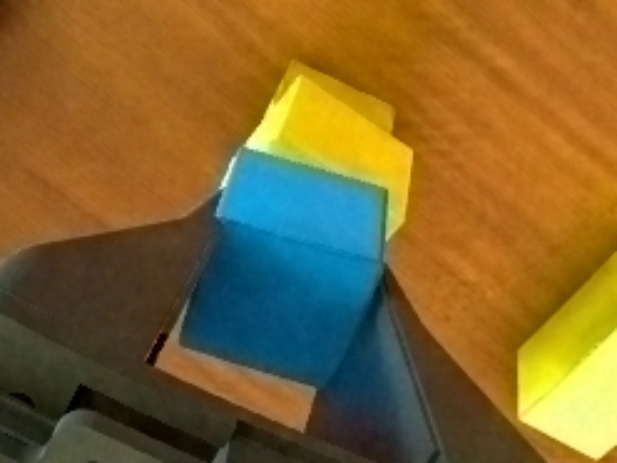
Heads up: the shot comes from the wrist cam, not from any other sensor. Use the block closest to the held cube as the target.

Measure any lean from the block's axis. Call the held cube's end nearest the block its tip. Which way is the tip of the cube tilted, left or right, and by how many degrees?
Left, 2.0 degrees
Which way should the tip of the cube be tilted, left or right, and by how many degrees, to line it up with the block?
Right, 2.0 degrees
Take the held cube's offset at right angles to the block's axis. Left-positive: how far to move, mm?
-0.9 mm
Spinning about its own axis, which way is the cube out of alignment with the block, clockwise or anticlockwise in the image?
It's out anticlockwise.
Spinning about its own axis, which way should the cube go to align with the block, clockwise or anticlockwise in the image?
It should go clockwise.
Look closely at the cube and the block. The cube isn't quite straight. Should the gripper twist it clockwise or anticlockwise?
clockwise
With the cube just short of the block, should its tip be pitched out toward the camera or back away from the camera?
Out toward the camera
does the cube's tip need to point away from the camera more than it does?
no
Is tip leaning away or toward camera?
away
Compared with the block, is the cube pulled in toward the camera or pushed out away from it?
Pulled in
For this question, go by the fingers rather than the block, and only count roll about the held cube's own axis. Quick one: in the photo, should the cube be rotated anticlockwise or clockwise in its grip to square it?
It should be rotated clockwise in its grip.
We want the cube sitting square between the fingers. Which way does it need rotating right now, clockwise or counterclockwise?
It needs rotating clockwise, by 9.7°.
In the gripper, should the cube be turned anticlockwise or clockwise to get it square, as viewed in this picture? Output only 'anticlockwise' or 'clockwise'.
clockwise
